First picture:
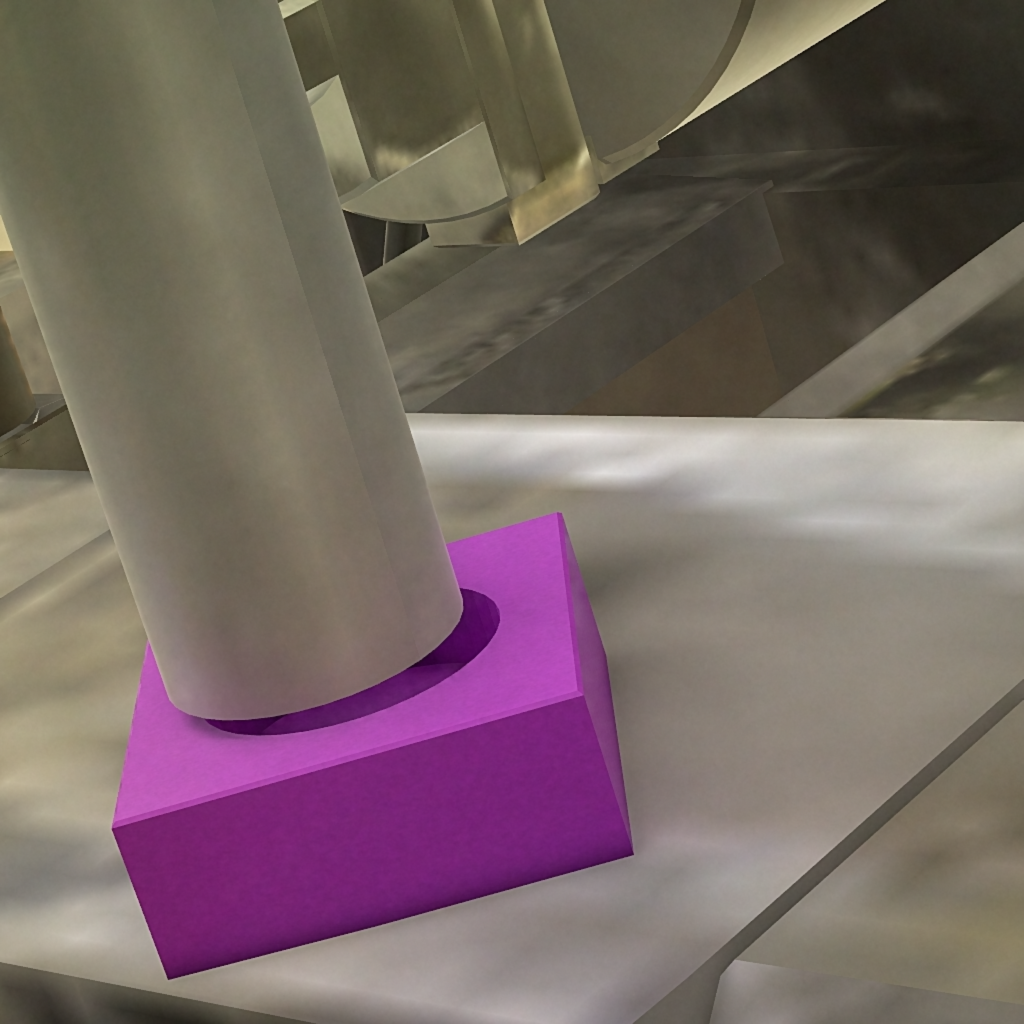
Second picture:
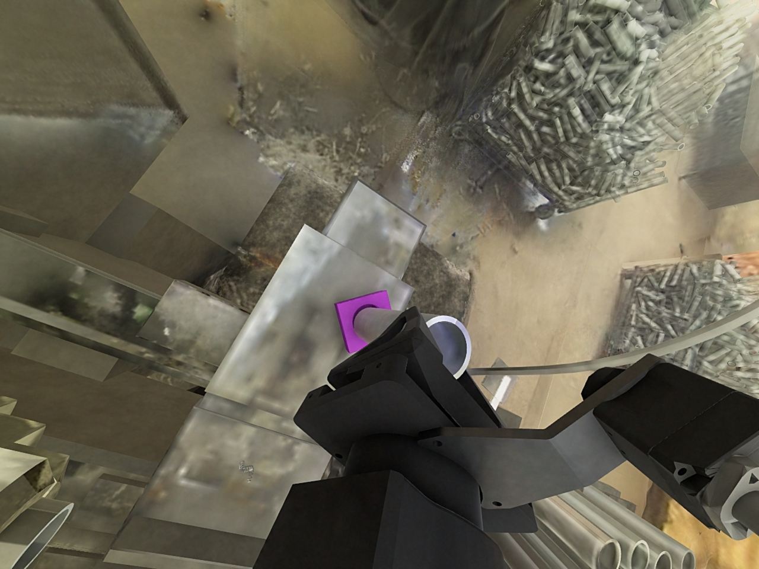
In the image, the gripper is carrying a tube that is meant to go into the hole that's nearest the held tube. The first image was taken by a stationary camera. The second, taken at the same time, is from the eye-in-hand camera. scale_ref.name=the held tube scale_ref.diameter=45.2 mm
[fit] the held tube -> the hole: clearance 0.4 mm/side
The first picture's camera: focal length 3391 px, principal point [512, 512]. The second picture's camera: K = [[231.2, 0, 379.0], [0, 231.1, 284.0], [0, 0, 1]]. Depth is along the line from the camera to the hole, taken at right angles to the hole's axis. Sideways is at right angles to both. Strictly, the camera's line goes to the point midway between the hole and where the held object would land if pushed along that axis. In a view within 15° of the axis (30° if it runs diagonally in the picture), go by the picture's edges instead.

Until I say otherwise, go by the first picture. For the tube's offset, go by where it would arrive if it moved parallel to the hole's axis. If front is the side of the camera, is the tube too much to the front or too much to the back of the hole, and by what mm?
Too much to the back, 1.3 mm.
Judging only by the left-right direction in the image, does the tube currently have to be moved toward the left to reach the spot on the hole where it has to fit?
No
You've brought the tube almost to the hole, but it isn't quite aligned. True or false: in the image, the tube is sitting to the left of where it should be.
True
